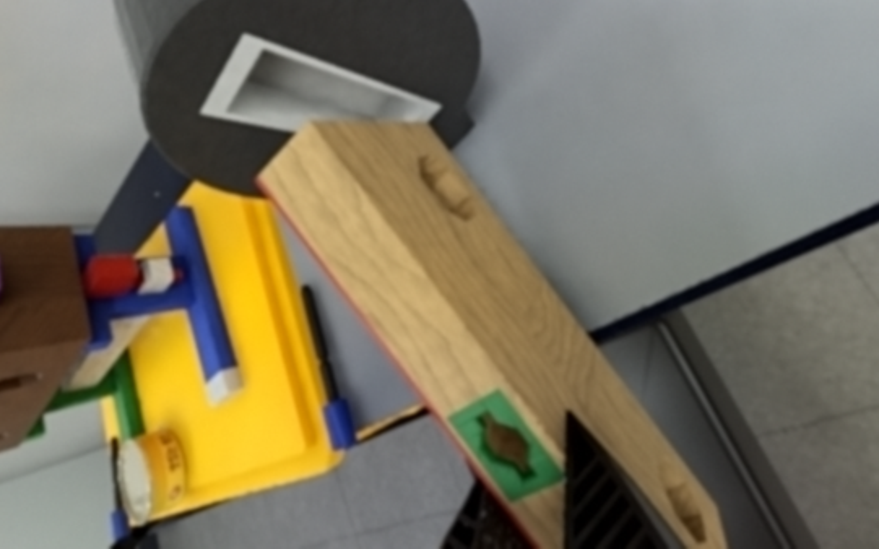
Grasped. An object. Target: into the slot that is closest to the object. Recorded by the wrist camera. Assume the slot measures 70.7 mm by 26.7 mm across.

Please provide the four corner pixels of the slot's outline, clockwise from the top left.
(262, 47), (429, 106), (392, 146), (224, 112)

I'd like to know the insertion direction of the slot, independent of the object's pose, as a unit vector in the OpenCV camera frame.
[-0.48, -0.83, 0.30]

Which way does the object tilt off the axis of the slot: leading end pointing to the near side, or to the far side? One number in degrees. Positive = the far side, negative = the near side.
-16

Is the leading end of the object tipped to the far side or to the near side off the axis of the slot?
near side

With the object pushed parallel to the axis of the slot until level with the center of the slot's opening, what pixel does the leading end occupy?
(336, 104)

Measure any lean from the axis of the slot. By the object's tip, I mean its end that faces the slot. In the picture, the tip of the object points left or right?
left

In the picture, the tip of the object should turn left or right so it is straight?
right

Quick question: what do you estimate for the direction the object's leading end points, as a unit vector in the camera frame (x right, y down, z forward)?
[-0.60, -0.80, -0.01]

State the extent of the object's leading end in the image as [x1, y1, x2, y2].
[253, 119, 425, 180]

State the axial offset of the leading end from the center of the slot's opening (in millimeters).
19 mm

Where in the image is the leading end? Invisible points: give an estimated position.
(356, 144)

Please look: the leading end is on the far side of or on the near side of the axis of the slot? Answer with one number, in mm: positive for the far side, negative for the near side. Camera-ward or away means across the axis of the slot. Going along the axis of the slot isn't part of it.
-3

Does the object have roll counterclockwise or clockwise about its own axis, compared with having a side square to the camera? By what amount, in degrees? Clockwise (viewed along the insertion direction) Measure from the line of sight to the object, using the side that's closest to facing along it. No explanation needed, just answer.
counterclockwise, 29°

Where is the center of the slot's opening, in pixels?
(342, 108)

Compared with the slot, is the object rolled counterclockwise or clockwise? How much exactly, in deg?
clockwise, 6°

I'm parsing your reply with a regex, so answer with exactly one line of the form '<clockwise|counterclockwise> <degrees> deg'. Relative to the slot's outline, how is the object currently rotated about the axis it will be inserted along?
clockwise 6 deg
